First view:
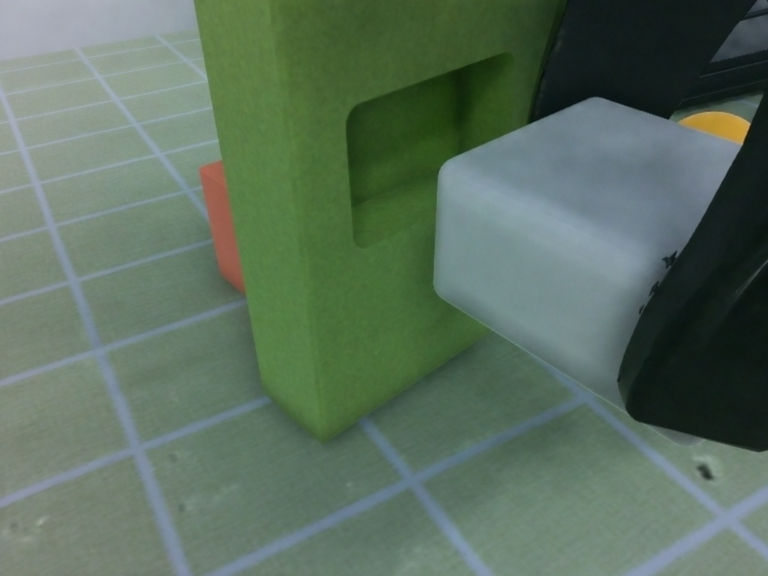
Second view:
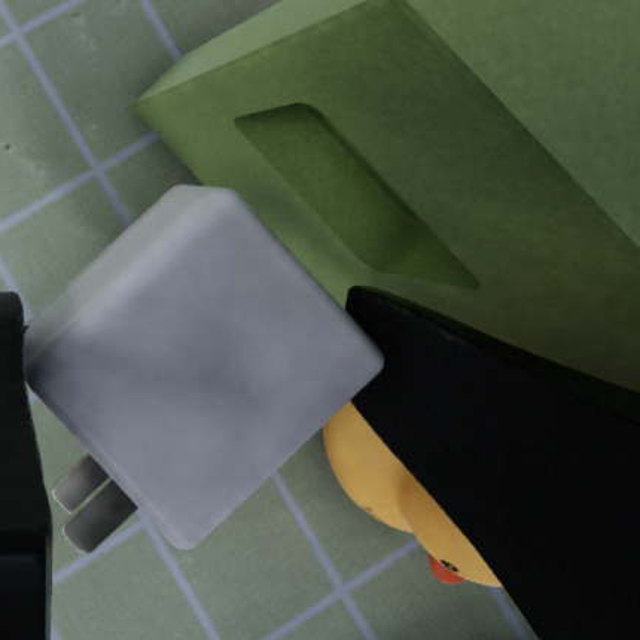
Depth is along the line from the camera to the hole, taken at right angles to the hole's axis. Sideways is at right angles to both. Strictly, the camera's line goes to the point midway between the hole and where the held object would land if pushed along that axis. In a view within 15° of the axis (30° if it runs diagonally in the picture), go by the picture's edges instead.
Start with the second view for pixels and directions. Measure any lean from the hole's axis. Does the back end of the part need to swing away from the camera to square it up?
No

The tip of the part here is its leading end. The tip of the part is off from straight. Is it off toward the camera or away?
toward

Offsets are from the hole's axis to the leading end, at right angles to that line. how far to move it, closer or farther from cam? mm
closer, 4.1 mm

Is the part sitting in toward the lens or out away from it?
out

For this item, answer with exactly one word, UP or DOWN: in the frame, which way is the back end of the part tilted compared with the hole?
UP
